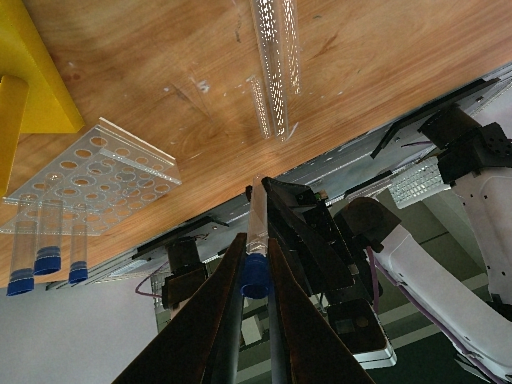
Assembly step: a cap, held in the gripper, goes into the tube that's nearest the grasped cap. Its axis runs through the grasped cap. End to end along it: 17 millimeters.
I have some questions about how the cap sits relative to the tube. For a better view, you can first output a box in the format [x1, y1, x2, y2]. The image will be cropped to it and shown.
[210, 200, 310, 300]
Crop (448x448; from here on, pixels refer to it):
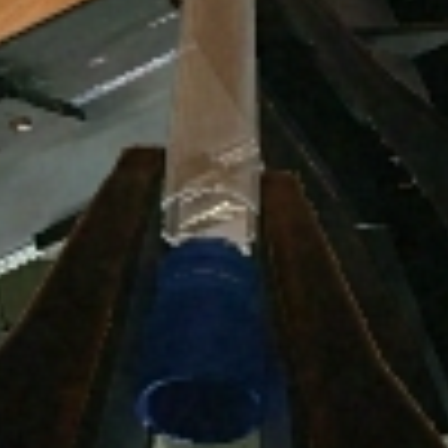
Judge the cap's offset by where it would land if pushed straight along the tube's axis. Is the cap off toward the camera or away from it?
away
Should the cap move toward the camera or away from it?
toward
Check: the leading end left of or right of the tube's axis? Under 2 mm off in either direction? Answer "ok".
ok
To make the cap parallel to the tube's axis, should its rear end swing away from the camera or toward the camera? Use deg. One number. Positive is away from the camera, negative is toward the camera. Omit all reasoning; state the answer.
2.4
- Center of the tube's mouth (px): (208, 222)
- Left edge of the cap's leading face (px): (159, 259)
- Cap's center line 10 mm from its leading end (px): (203, 345)
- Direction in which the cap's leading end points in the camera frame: [0.04, -0.53, 0.85]
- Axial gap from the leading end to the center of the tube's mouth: 4 mm
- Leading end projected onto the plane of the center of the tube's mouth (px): (209, 233)
